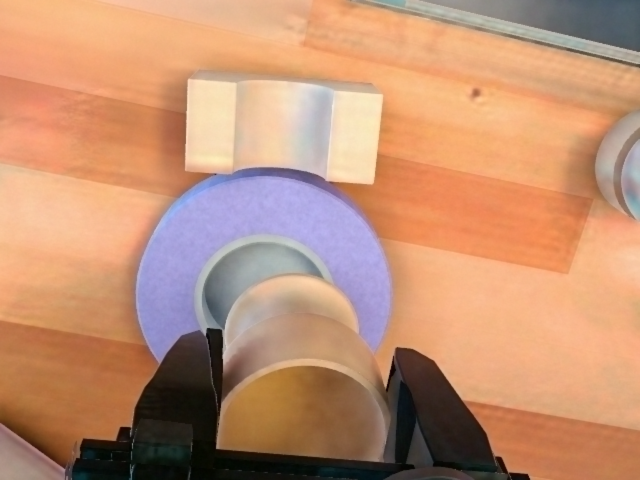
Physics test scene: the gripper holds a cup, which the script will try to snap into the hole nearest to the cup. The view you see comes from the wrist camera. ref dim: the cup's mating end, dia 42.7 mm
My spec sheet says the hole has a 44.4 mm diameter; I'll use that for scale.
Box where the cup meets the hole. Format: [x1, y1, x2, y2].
[120, 180, 420, 480]
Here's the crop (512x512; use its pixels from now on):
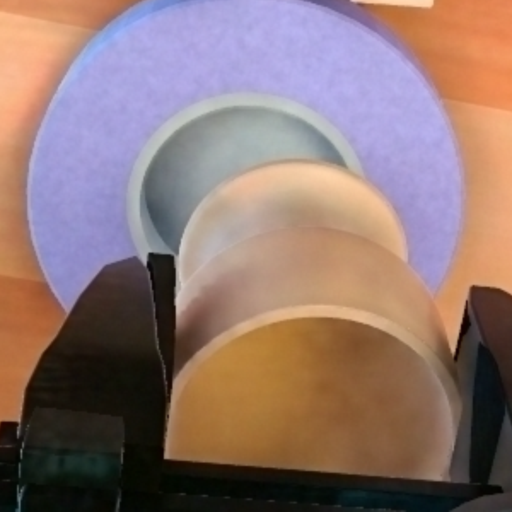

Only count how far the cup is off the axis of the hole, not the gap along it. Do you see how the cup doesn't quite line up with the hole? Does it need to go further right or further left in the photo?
It needs to go further left.

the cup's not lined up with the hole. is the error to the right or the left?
to the right

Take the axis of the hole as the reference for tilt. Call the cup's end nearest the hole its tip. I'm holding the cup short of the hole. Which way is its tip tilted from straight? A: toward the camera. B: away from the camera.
A

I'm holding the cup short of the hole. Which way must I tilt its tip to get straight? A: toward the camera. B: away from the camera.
B

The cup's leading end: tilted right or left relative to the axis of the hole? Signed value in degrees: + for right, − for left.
-2
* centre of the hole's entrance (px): [248, 207]
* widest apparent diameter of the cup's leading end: 228 px
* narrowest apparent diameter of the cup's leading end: 201 px
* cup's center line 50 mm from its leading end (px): [309, 419]
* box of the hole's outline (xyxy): [139, 105, 355, 304]
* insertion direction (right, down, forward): [-0.05, -0.31, 0.95]
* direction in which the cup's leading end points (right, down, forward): [-0.08, -0.37, 0.93]
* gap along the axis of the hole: 26.4 mm
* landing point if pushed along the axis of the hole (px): [291, 207]
